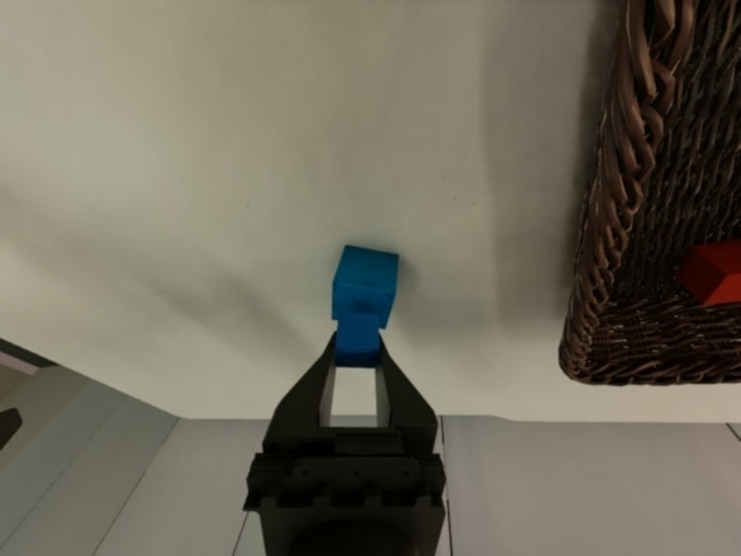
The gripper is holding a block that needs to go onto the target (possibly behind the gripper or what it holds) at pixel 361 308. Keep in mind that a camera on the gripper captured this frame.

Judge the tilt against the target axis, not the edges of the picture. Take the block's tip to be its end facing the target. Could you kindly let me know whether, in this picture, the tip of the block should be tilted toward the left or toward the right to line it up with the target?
The tip should be tilted toward the right.

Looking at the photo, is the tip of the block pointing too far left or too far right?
It's pointing too far left.

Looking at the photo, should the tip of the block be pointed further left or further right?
It should be pointed further right.

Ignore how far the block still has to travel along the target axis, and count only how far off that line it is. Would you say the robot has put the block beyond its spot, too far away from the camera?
No

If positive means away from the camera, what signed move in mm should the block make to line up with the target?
+2 mm

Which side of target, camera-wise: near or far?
Near.
